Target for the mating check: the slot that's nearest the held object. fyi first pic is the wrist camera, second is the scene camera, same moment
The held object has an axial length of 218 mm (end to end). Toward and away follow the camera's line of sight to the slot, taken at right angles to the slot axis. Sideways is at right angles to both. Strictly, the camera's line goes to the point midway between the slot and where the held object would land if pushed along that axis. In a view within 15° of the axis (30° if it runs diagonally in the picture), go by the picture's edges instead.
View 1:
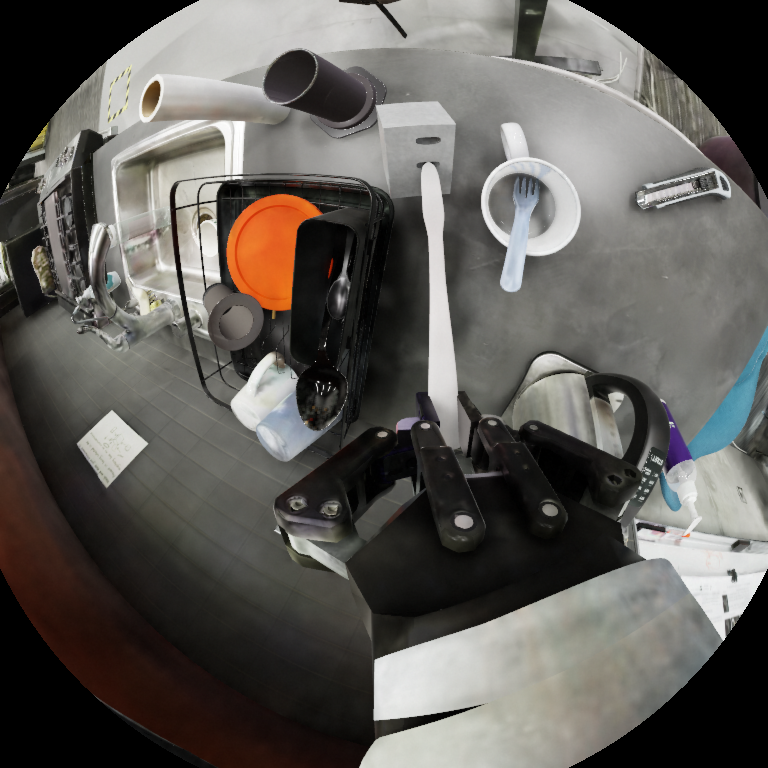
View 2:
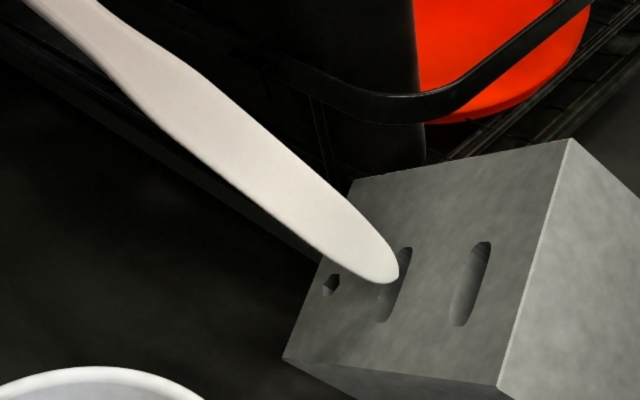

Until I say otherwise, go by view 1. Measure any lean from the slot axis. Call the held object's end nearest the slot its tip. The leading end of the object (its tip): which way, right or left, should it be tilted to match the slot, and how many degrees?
Left, 9°
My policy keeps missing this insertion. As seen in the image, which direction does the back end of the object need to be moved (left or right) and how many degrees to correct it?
Right, 9 degrees
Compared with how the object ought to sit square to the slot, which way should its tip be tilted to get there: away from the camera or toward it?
Away from the camera
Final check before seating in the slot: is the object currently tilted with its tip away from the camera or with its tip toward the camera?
It is tilted with its tip 3° toward the camera.
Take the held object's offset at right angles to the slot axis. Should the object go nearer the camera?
No
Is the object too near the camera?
Yes
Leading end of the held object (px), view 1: (428, 163)
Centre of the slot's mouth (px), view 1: (428, 165)
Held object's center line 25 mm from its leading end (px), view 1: (430, 181)
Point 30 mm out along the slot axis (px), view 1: (436, 184)
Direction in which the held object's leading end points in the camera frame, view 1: [0.02, -0.98, 0.17]
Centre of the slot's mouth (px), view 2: (392, 284)
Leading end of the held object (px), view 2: (396, 277)
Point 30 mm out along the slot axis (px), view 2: (296, 222)
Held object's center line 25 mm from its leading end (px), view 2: (315, 212)
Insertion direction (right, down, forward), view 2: [0.74, 0.50, 0.46]
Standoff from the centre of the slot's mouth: 2.7 mm
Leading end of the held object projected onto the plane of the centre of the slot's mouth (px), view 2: (404, 282)
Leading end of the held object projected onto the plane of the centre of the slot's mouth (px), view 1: (427, 161)
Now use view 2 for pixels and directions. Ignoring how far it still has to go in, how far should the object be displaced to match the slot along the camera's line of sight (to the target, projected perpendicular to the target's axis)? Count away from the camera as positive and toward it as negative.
+3.6 mm
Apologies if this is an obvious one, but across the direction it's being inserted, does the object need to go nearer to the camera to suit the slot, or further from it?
further
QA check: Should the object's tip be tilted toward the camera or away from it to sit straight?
The tip should be tilted 9° away from the camera.
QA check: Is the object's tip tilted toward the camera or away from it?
The tip is tilted 9° toward the camera.
